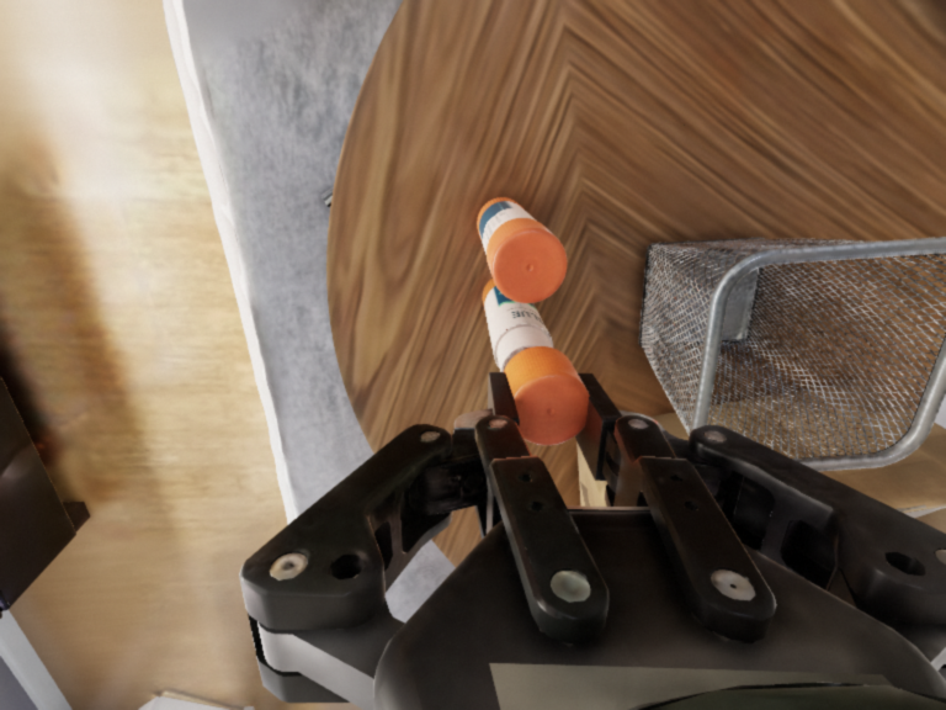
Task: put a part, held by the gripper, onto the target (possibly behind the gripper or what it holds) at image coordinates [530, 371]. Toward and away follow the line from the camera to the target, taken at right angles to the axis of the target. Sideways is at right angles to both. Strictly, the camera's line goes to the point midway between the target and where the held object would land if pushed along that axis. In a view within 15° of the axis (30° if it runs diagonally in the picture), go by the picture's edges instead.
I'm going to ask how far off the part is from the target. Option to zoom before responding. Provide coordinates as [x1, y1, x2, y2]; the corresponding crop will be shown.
[460, 310, 610, 460]
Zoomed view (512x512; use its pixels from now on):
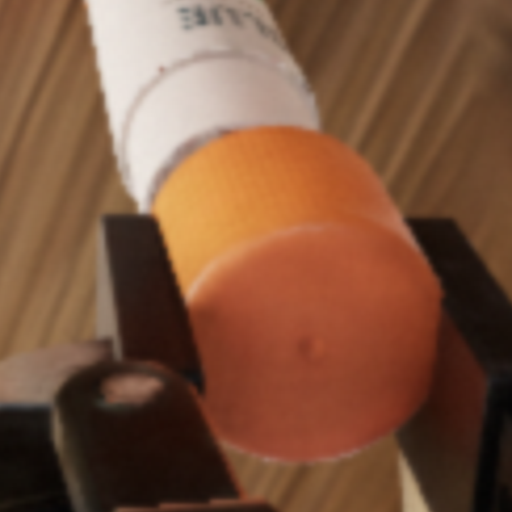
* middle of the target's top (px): (242, 212)
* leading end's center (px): (268, 241)
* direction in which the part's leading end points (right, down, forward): [-0.03, -0.37, 0.93]
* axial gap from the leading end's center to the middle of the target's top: 12.6 mm
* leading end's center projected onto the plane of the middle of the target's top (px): (249, 190)

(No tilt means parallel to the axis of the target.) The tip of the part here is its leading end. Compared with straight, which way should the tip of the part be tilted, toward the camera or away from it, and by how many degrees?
Toward the camera, 3°

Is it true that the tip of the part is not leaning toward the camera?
Yes

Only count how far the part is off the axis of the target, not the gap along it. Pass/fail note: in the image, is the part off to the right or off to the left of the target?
Off to the right

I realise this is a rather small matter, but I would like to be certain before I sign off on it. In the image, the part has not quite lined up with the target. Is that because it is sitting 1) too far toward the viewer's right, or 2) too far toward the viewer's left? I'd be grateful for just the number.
1

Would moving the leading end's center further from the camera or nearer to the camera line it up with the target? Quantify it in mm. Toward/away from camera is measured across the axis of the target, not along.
further, 2.4 mm

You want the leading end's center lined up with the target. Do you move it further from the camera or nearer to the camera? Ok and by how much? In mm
further, 2.4 mm
